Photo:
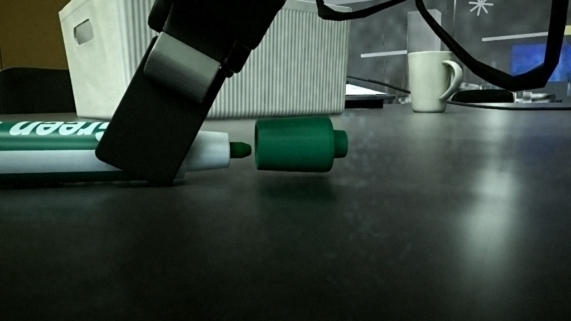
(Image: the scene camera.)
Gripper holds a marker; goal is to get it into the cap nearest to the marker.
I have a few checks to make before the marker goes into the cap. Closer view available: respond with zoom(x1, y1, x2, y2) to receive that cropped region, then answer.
zoom(180, 60, 300, 180)
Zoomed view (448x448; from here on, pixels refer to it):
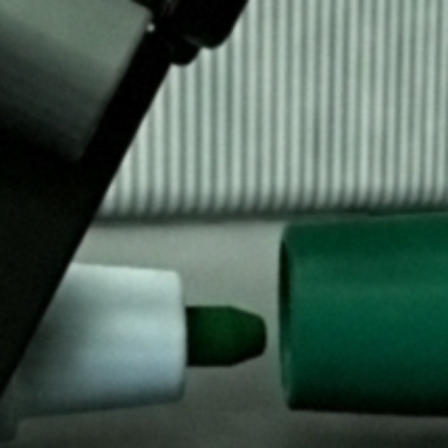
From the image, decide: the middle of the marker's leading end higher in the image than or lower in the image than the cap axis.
Lower
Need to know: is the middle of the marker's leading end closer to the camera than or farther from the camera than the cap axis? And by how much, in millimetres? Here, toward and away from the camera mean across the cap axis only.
Hard to tell from this view: somewhere between 5 mm closer and 8 mm farther. A closer look or another angle would help.
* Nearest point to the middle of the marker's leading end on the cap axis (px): [265, 316]
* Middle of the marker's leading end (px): [264, 335]
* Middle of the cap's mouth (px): [285, 316]
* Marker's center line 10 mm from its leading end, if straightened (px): [146, 338]
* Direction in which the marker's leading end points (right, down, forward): [0.98, -0.02, 0.19]
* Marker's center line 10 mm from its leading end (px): [146, 337]
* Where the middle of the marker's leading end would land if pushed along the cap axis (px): [285, 335]
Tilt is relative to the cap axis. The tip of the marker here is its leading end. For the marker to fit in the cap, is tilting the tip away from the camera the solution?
No
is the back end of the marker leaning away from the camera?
no
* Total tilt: 4 degrees
